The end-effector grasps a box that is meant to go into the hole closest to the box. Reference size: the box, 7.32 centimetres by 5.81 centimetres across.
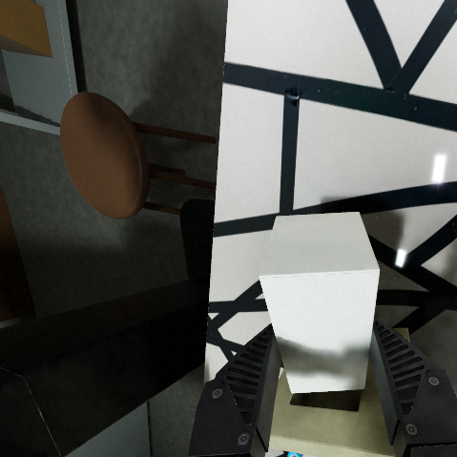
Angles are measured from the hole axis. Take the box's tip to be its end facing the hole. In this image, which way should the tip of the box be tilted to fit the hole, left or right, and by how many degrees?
Right, 10.5 degrees
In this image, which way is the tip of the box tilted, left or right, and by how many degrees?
Left, 10.5 degrees
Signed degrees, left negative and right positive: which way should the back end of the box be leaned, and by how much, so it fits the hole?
-10.5°
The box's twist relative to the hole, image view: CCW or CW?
CCW
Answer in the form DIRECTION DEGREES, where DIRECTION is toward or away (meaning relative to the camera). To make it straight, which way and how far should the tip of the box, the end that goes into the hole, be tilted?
toward 8.5
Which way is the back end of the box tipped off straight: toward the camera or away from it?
The back end is tipped toward the camera.
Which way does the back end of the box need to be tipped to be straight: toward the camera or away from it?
The back end needs to be tipped away from the camera.
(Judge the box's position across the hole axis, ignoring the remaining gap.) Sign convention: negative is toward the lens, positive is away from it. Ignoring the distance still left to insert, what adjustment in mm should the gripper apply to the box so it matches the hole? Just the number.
-3
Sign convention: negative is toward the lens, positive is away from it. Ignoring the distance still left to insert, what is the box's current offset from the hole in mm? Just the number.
3
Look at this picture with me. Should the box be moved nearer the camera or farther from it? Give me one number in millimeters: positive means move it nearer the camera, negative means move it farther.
+3 mm
